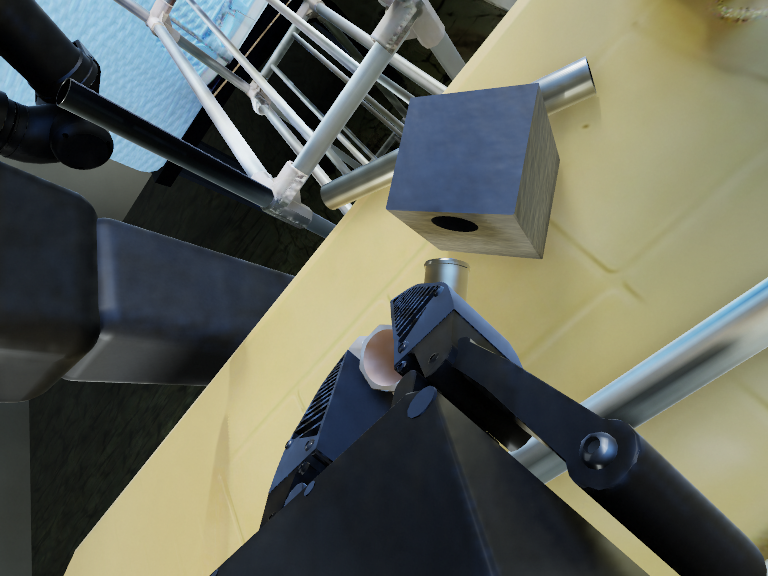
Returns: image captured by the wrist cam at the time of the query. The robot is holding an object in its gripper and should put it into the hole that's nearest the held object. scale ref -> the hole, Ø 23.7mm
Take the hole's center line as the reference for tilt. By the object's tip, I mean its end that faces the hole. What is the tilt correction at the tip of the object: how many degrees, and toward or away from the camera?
5° toward the camera
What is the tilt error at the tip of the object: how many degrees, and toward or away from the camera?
5° away from the camera
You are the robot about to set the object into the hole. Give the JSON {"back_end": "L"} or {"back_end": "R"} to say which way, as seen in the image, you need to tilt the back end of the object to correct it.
{"back_end": "L"}
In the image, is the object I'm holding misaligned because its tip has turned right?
No
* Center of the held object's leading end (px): (447, 259)
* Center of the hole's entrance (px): (454, 224)
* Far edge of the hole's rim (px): (453, 230)
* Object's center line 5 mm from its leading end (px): (447, 269)
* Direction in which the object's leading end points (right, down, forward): [0.11, -0.97, 0.21]
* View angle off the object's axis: 73°
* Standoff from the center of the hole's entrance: 19 mm
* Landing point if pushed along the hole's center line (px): (455, 224)
